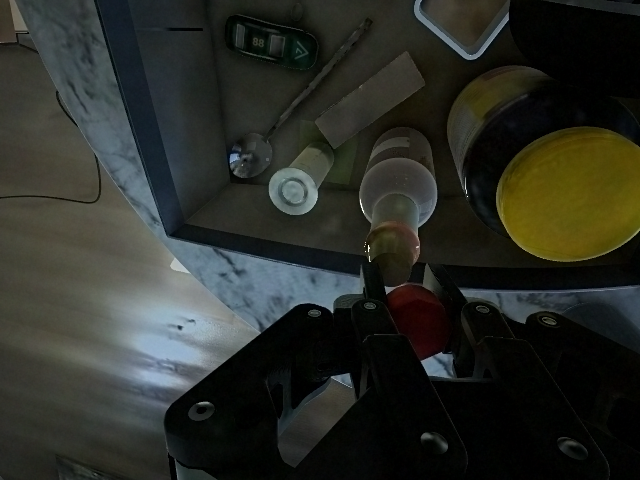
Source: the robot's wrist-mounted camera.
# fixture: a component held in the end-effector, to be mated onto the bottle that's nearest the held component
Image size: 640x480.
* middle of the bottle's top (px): (389, 270)
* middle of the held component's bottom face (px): (409, 312)
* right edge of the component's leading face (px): (440, 313)
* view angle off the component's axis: 28°
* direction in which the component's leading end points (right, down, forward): [0.02, -0.24, 0.97]
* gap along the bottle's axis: 22.8 mm
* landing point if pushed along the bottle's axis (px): (410, 279)
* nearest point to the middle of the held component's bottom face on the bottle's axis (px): (386, 302)
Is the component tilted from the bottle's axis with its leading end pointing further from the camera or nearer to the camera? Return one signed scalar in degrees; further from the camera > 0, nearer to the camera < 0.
15
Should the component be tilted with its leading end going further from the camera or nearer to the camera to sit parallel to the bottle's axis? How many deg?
nearer, 15°
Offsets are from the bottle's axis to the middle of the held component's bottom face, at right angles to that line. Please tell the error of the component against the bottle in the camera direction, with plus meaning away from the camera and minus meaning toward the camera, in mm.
+4.0 mm
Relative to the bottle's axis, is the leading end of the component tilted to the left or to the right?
left
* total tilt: 19°
